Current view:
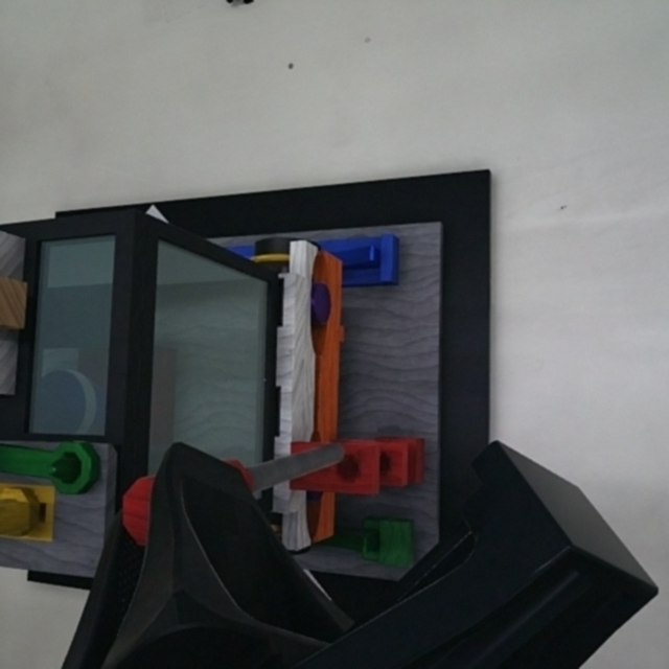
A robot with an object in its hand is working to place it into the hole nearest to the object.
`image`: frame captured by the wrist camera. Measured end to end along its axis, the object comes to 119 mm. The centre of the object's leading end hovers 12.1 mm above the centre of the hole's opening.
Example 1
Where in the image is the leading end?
(340, 450)

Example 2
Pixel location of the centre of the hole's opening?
(347, 468)

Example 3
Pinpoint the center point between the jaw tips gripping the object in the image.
(174, 495)

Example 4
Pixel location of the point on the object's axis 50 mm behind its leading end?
(282, 469)

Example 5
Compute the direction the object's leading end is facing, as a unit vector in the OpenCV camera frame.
[0.39, 0.03, 0.92]

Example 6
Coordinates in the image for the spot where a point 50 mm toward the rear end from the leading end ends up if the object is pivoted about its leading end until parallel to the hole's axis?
(286, 457)

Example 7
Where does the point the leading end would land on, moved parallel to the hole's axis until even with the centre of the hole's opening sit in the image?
(351, 449)

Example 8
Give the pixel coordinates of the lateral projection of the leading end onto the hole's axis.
(336, 470)

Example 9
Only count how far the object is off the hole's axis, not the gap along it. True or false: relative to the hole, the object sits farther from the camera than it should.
False

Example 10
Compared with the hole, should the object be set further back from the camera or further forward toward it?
Further back

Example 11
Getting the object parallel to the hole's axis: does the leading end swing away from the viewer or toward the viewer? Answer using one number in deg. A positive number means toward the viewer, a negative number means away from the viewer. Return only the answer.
-3

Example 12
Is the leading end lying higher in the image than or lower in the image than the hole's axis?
Higher

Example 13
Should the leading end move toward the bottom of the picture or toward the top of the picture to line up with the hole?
Down

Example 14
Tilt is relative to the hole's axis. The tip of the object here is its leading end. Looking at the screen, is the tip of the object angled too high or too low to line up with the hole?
Too high

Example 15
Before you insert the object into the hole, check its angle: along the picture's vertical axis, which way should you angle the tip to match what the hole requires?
Down
